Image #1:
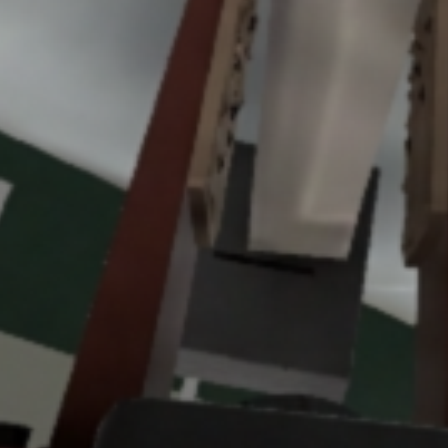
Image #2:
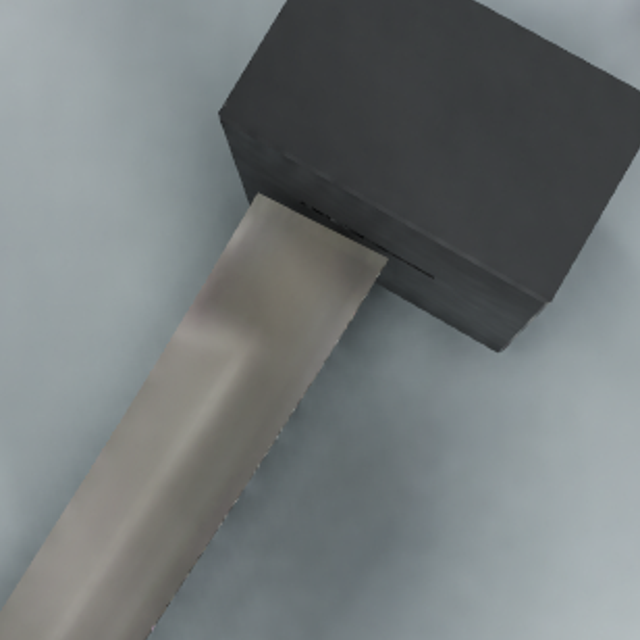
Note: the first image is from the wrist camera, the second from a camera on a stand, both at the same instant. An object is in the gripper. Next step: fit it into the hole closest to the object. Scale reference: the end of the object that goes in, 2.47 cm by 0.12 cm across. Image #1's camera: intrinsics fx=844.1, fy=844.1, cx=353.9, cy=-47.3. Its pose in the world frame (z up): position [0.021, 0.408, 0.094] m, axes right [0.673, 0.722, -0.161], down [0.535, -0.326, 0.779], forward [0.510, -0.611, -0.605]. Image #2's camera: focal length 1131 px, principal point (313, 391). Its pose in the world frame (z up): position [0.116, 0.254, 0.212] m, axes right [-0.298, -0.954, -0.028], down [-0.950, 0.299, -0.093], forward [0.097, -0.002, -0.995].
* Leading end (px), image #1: (298, 252)
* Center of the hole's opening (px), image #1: (263, 263)
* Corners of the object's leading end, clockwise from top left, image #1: (249, 244), (347, 255), (346, 260), (248, 249)
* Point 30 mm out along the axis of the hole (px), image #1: (263, 221)
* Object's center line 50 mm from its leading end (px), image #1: (309, 167)
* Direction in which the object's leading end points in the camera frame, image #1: [-0.10, 0.62, 0.77]
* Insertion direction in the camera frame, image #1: [-0.08, 0.60, 0.80]
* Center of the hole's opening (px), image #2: (366, 239)
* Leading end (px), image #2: (324, 222)
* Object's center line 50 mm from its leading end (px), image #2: (169, 480)
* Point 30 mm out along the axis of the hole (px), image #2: (273, 397)
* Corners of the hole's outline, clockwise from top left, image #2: (299, 199), (434, 277), (433, 279), (300, 202)
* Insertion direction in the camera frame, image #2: [0.51, -0.86, 0.07]
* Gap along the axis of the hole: 0.3 mm
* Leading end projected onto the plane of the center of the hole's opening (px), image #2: (325, 221)
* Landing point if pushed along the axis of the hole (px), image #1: (298, 253)
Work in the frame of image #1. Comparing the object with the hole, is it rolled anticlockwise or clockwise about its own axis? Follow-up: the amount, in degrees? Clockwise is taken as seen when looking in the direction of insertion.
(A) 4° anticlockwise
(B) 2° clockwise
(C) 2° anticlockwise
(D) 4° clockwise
A
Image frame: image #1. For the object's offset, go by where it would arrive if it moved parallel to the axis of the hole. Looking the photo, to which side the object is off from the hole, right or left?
Right
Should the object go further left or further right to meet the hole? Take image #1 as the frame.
left
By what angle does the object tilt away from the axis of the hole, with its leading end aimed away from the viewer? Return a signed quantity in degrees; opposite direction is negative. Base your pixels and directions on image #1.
-2
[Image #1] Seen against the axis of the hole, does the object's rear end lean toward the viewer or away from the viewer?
Away
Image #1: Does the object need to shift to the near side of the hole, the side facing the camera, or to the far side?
near
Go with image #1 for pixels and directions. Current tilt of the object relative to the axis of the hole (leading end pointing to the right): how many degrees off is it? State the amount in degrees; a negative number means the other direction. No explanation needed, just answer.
-1
